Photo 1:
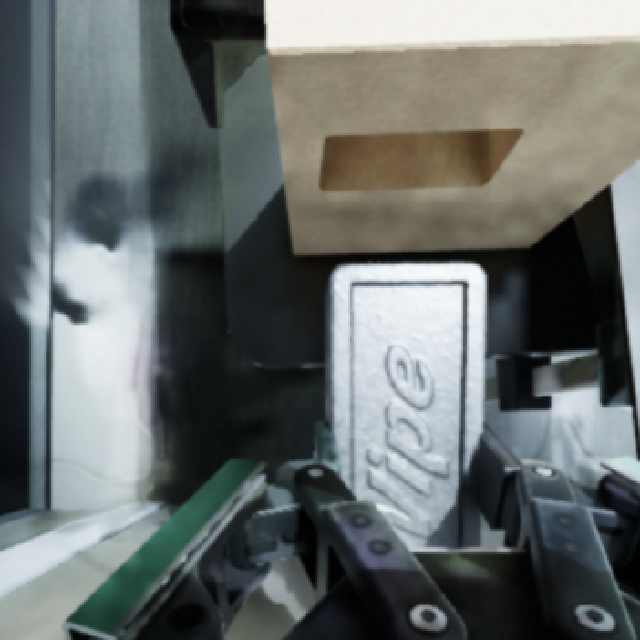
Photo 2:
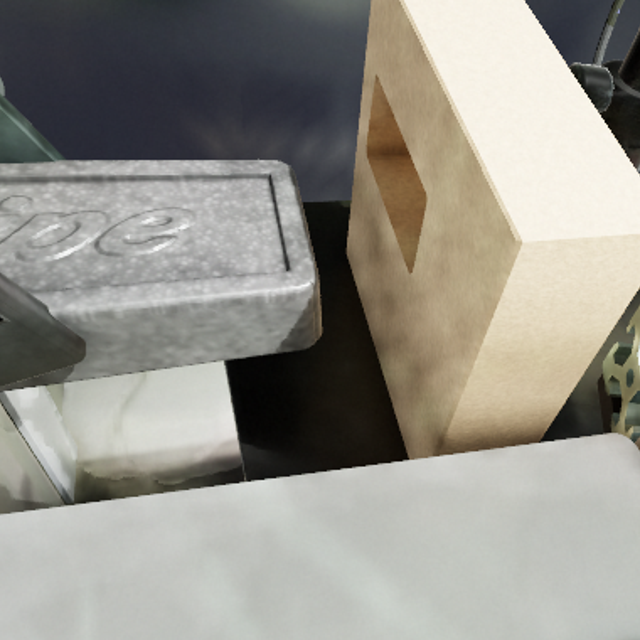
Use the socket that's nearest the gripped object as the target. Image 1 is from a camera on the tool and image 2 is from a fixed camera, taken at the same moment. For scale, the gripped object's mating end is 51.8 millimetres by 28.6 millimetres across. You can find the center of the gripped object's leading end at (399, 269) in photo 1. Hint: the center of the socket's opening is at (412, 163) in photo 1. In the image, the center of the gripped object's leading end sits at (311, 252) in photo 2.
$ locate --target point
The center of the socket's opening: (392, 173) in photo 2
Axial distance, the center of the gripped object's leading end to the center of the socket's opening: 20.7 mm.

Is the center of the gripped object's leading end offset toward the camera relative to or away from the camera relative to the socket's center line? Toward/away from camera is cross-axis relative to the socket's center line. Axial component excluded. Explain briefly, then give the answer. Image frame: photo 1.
Photo 1: leading end at (399, 269), socket at (412, 163)
Photo 2: leading end at (311, 252), socket at (392, 173)
Let g be the gap along the axis, d the offset away from photo 1's camera, and s the offset to the right in photo 1
s ≈ -4.6 mm
In photo 1 it looks 31.2 mm out along the axis: 0.89 g + 0.45 d + 0.01 s = 31.2
In photo 2 it looks 22.3 mm across the axis (down is positive): 0.87 d + 0.5 s = 22.3
Solving: g = 20.8 mm, d = 28.3 mm
Final answer: away
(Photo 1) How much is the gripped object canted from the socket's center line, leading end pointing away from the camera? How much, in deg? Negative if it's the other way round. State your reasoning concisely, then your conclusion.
If it were straight, the gripped object would be seen about 73° from end-on
It's seen about 75° from end-on
Its tail end leans 75 - 73 = 2° away from the camera, so its leading end points toward the camera
Final answer: -2
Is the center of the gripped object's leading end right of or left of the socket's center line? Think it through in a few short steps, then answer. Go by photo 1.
Leading end at (399, 269), socket at (412, 163)
Gap along the axis ≈ 20.7 mm
Pushed straight in, it lands at (398, 208)
Its miss has a component of 14.9 px left
Scale that way ≈ 3.28 px/mm
Offset = 14.9 / 3.28 = 4.5 mm
Final answer: left
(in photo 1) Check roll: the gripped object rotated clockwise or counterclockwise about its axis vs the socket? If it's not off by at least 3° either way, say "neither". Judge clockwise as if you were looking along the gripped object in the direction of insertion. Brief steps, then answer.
Across its leading end, its midline runs from (333, 270) to (466, 269)
Matched to the socket, that would run from (333, 270) to (466, 269)
So it's rolled about 0°
Final answer: neither
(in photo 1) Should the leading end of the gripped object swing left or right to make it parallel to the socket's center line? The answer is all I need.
left
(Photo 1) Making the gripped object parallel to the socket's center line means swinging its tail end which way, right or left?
right
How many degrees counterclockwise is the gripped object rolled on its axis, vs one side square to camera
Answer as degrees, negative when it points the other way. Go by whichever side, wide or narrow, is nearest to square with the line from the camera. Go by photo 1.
-10
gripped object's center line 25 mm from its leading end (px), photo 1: (399, 343)
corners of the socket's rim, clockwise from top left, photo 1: (320, 135), (528, 128), (486, 186), (319, 191)
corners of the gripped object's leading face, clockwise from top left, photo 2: (297, 163), (325, 281), (324, 342), (299, 229)
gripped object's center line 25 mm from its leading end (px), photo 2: (212, 259)
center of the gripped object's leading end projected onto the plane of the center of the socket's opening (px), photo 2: (382, 247)
